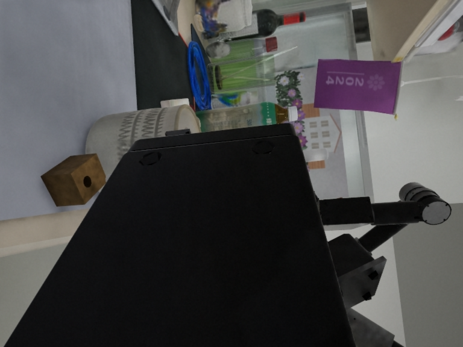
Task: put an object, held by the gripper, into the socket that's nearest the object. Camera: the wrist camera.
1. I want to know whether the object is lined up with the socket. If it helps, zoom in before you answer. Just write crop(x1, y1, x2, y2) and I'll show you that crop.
crop(50, 140, 150, 240)
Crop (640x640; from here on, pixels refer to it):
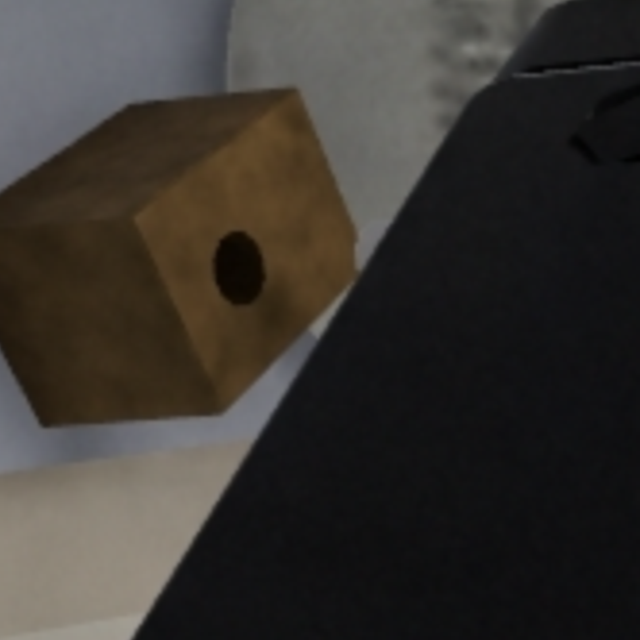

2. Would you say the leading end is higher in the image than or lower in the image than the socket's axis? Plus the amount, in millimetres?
0.0 mm

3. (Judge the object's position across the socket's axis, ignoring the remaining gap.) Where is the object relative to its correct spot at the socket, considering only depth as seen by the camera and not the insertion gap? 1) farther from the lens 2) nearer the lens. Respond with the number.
1

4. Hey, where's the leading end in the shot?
[369, 257]

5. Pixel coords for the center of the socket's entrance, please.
[239, 268]

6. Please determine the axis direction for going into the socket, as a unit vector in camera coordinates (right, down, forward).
[-0.99, 0.08, 0.15]

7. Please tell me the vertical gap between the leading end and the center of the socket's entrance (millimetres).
14.2

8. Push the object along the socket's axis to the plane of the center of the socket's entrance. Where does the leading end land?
[255, 267]

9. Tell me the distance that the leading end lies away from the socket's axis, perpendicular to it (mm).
2.7
